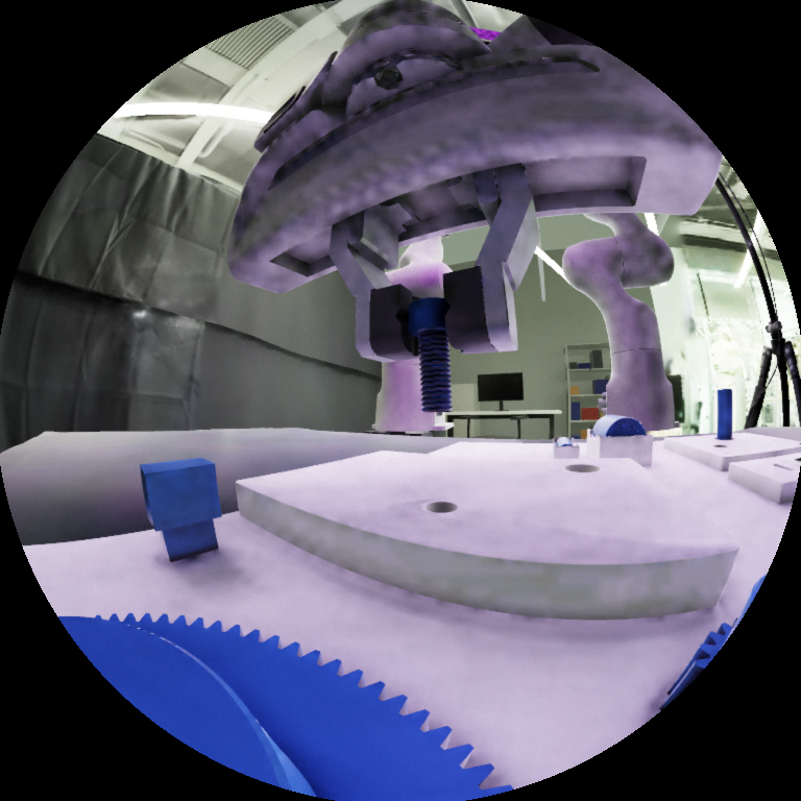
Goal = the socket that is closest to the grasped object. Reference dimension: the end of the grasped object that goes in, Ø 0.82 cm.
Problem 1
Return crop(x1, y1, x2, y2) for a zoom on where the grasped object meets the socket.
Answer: crop(210, 180, 570, 540)
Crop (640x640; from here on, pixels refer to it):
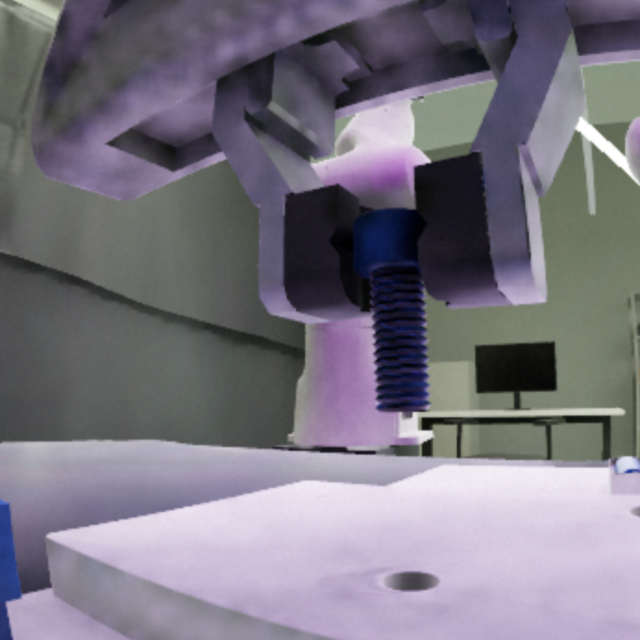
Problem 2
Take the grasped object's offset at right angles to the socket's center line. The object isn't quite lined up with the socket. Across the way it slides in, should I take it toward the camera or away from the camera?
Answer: away
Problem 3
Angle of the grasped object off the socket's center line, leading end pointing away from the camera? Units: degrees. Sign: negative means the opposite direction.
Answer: 1
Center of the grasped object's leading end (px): (402, 411)
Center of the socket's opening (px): (411, 580)
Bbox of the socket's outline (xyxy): [382, 571, 439, 590]
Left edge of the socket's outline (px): (382, 580)
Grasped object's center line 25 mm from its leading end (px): (398, 241)
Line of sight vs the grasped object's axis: 88°
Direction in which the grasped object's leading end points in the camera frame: [0.01, 1.00, -0.01]
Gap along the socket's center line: 26.8 mm
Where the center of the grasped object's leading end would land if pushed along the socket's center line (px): (402, 590)
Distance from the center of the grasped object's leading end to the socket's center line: 4.4 mm
